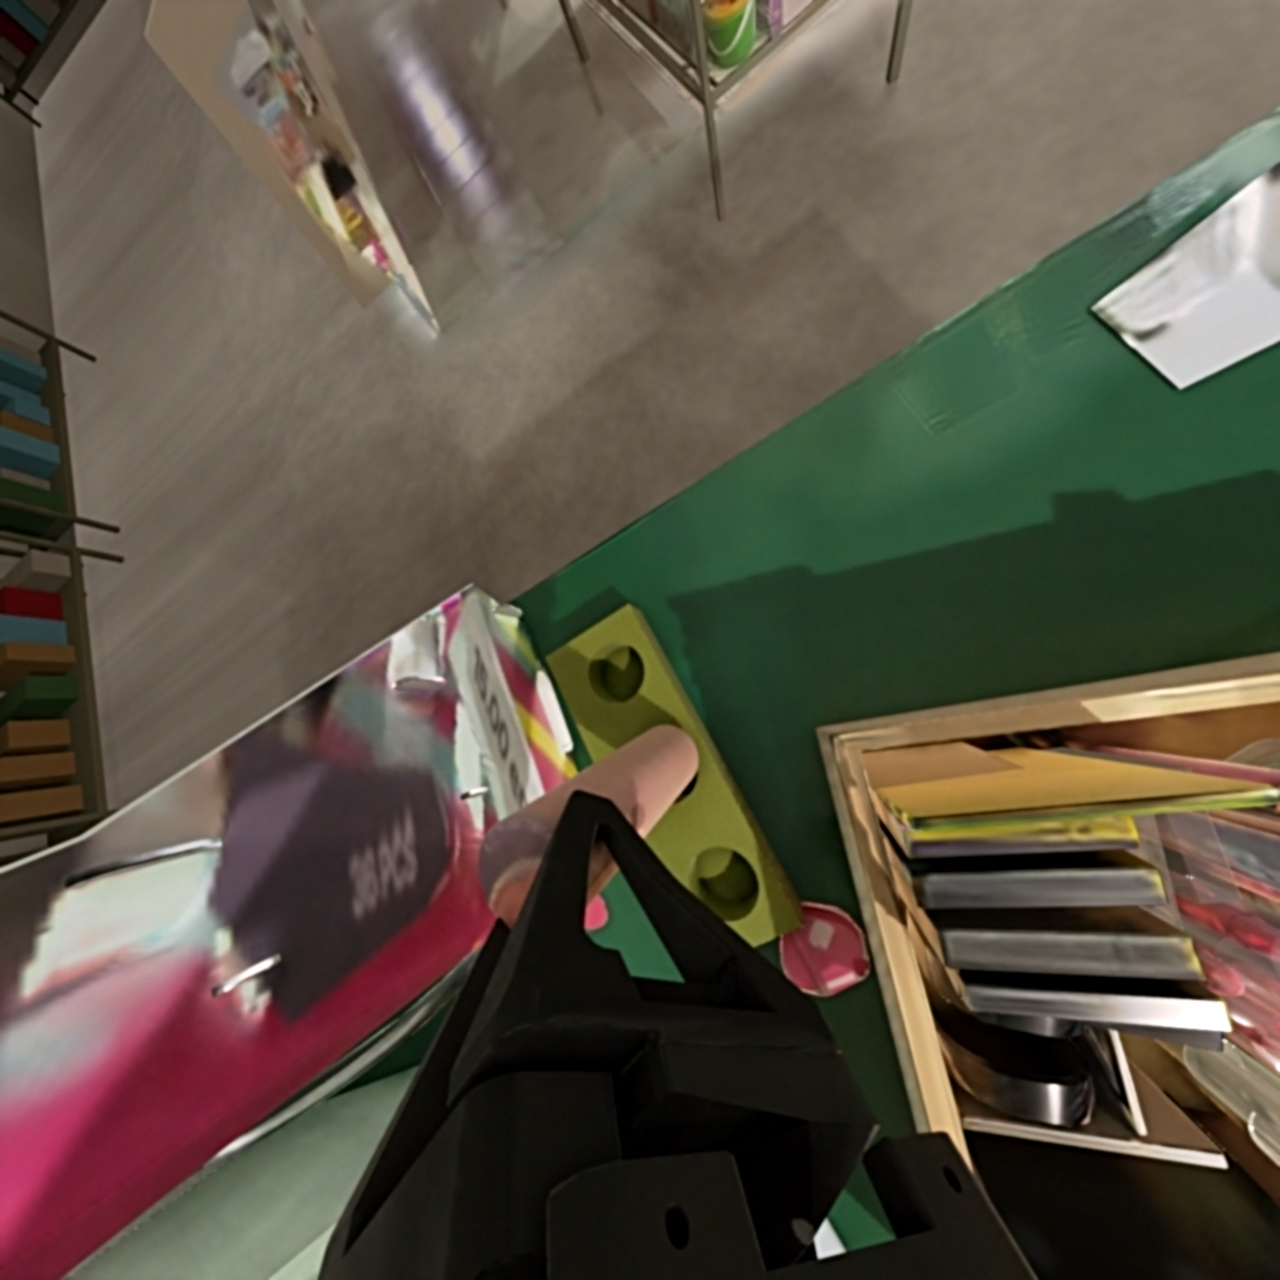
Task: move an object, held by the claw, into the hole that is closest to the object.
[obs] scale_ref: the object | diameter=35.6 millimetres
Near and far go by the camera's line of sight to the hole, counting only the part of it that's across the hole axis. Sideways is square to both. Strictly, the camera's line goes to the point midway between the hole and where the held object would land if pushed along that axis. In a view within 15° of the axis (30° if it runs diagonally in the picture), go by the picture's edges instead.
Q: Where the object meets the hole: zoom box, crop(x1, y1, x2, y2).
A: crop(580, 670, 750, 840)
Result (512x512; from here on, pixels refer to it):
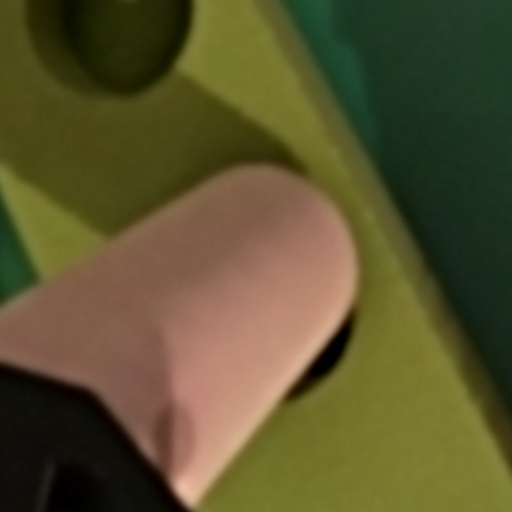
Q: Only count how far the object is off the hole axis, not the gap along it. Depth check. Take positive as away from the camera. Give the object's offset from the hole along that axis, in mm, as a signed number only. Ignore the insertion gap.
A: -8.2
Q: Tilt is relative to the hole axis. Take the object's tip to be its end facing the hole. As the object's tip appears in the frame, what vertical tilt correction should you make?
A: Tip tilted down
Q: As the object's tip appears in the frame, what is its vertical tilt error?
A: Tip tilted up
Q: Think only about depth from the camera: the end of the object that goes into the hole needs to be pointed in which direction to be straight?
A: Away from the camera
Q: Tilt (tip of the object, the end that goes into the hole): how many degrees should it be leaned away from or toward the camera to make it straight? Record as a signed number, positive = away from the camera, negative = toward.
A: 8°
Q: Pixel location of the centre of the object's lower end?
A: (266, 258)
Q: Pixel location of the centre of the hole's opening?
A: (257, 302)
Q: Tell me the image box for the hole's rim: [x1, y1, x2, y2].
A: [165, 202, 353, 404]
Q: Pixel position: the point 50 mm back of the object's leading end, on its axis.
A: (161, 349)
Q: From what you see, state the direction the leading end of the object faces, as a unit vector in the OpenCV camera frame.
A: [0.38, -0.02, 0.92]
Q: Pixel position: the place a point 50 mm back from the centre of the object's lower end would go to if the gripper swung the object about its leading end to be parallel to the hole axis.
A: (182, 302)
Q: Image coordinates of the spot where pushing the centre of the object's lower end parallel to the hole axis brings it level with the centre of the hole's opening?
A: (276, 252)
